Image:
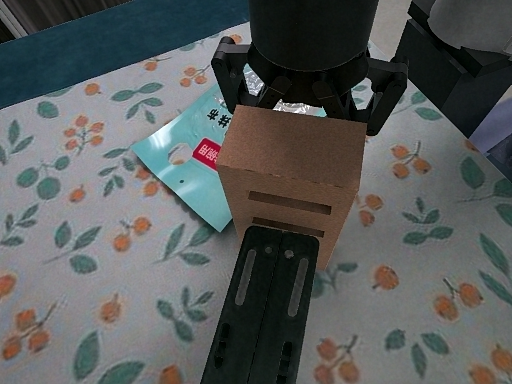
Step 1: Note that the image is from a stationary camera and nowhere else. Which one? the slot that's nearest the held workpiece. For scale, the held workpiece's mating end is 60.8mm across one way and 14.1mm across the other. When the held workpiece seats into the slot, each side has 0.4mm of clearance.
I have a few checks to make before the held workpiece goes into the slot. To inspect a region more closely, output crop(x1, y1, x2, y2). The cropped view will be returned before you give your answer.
crop(170, 154, 400, 384)
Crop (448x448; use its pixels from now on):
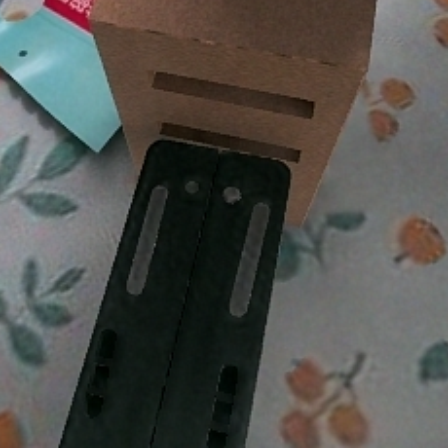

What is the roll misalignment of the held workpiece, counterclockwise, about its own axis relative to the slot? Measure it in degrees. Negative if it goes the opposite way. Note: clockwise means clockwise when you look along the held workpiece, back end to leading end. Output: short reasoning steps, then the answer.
Across its leading end, its midline runs from [159, 144] to [286, 167]
Matched to the slot, that would run from [158, 142] to [286, 169]
So it's rolled about 4° counterclockwise
Answer: +4

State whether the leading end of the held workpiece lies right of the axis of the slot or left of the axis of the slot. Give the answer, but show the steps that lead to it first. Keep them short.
Leading end at [221, 156], slot at [227, 141]
Gap along the axis ≈ 6.0 mm
Pushed straight in, it lands at [224, 143]
Its miss has a component of 3.1 px left
Scale that way ≈ 2.35 px/mm
Offset = 3.1 / 2.35 = 1.3 mm
Answer: left

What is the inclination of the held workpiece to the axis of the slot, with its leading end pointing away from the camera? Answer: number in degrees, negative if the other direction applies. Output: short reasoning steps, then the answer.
If it were straight, the held workpiece would be seen about 69° from end-on
It's seen about 67° from end-on
Its back end leans 69 - 67 = 2° closer to the camera, so its leading end points farther from the camera
Answer: +2
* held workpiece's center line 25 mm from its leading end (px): [208, 211]
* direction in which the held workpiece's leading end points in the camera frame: [0.25, -0.84, 0.48]
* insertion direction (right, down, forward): [0.25, -0.86, 0.45]
